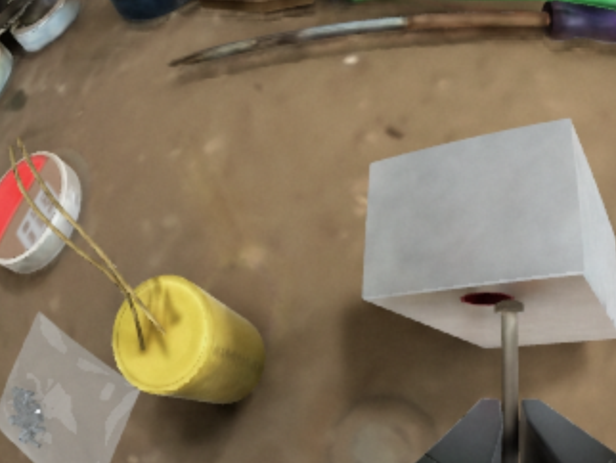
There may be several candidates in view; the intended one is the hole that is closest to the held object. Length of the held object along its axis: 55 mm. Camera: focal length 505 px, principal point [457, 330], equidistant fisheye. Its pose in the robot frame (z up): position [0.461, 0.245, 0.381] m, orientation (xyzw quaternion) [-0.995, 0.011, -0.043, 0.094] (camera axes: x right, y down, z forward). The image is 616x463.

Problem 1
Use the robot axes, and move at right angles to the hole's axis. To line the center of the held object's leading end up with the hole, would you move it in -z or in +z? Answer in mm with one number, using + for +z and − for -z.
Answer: -5.5

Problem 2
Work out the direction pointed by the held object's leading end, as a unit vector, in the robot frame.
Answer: [0.03, 1.00, 0.01]

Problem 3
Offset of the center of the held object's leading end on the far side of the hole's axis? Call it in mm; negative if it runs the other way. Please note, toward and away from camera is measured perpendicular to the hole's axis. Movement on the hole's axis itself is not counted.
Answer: -4.7

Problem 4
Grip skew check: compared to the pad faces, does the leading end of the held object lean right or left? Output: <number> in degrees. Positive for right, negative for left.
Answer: -1

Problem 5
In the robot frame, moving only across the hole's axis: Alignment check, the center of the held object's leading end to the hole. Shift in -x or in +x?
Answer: -x

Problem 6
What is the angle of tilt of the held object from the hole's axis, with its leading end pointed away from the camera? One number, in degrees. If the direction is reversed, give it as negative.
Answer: 0

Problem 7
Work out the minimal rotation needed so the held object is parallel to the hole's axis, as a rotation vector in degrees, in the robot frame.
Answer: [0, 0, 0]

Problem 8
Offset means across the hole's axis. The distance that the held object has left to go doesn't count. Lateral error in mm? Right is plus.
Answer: 5.0 mm

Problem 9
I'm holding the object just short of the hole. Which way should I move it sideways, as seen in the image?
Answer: Left.
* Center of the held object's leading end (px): [508, 301]
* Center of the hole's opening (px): [487, 299]
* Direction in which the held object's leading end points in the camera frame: [0.00, -0.98, 0.18]
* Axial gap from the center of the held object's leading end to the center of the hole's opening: 1.8 mm
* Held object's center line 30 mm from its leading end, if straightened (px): [511, 435]
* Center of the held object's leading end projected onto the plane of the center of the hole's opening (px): [508, 293]
